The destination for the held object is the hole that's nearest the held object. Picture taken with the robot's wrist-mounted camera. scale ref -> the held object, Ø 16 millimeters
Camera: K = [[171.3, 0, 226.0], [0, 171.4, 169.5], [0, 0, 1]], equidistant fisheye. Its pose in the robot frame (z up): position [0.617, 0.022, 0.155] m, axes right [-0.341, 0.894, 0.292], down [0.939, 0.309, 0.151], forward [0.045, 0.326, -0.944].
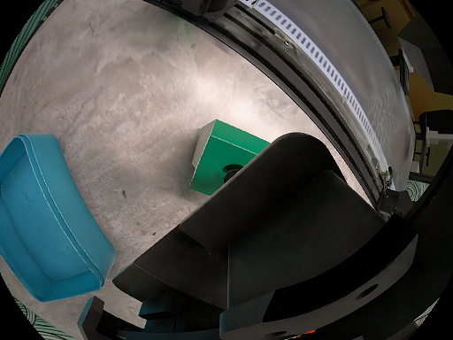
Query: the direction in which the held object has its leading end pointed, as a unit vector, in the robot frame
[-0.34, 0.16, -0.93]
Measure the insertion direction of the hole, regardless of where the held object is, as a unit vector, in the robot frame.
[-0.58, 0.13, -0.80]
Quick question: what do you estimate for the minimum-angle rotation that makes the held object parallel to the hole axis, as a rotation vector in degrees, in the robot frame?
[-1, 16, 3]
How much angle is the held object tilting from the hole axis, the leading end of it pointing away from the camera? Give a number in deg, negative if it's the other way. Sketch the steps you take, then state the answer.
Leading end at (235, 178)
10 mm back along its center line: (235, 185)
If it were straight, that would be at (234, 189)
The difference has a component of 2.9 px towards the camera
At about 1.11 px/mm, that's 2.9 / 1.11 = 2.6 mm
Its tail end leans asin(2.6 / 10) = 15° that way, so its leading end points away from the camera
=> 15
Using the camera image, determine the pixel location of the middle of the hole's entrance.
(234, 175)
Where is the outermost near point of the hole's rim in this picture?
(235, 163)
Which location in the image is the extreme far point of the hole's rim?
(233, 185)
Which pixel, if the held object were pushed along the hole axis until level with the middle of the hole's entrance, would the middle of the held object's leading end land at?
(235, 175)
